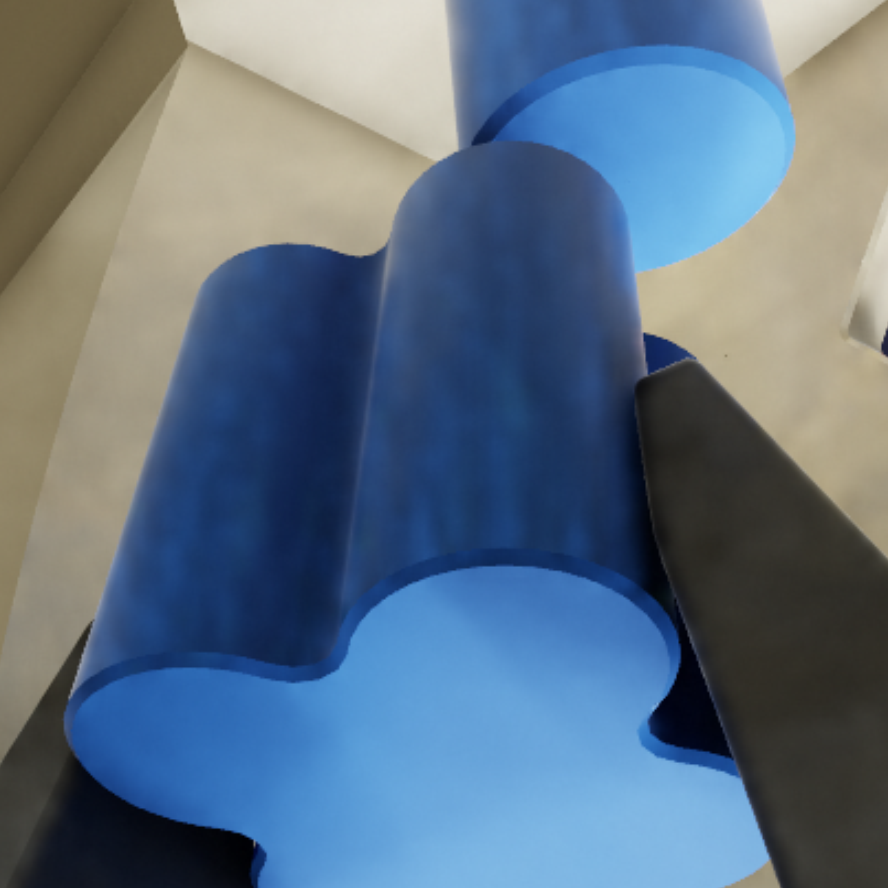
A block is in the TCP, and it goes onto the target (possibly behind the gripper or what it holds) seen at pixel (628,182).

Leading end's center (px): (459, 372)
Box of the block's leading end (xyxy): [146, 94, 747, 568]
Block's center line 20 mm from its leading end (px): (450, 553)
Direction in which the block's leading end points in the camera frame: [0.04, -0.70, 0.72]
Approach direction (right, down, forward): [-0.07, -0.88, 0.46]
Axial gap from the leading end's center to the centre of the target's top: 16.7 mm
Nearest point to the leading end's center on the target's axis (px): (656, 342)
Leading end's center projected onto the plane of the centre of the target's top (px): (445, 213)
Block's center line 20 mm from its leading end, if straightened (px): (479, 598)
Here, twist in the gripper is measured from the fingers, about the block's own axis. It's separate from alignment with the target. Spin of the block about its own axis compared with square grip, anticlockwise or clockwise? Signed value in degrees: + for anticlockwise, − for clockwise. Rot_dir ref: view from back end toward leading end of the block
-1
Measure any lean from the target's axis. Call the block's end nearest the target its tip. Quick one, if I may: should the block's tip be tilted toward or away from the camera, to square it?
Toward
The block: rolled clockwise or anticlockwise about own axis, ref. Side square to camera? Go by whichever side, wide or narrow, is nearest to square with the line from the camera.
Anticlockwise
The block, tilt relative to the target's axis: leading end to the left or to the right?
Right
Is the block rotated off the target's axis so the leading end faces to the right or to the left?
Right
